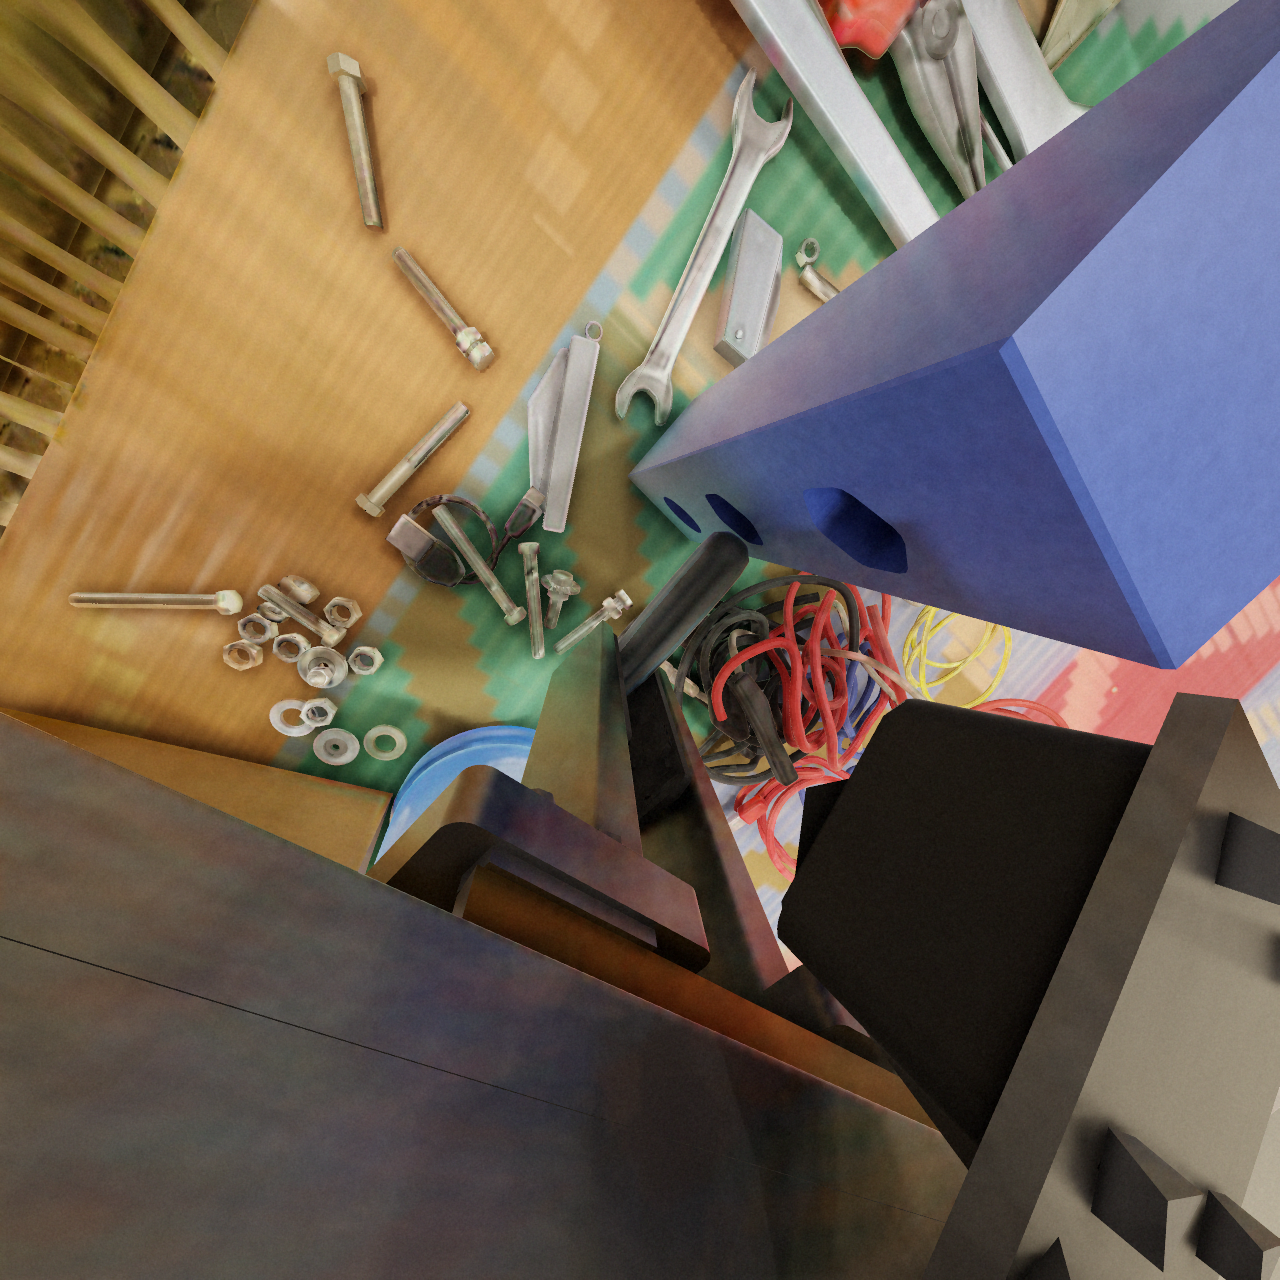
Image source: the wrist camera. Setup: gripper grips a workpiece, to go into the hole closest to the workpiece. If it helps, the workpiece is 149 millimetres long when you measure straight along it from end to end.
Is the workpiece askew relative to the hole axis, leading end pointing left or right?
left

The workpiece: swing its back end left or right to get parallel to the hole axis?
left
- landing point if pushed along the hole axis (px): (743, 533)
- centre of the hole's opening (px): (733, 520)
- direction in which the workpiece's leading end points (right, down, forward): [0.65, -0.76, -0.06]

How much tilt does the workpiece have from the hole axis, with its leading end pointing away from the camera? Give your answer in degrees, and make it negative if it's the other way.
2

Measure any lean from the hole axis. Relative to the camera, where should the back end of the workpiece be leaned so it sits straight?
Away from the camera
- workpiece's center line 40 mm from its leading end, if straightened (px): (642, 643)
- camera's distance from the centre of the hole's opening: 12.4 cm
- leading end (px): (737, 539)

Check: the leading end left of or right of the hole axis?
right

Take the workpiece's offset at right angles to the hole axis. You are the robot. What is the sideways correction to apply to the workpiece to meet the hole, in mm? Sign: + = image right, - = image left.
-4 mm
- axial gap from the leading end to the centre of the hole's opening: 0.2 cm
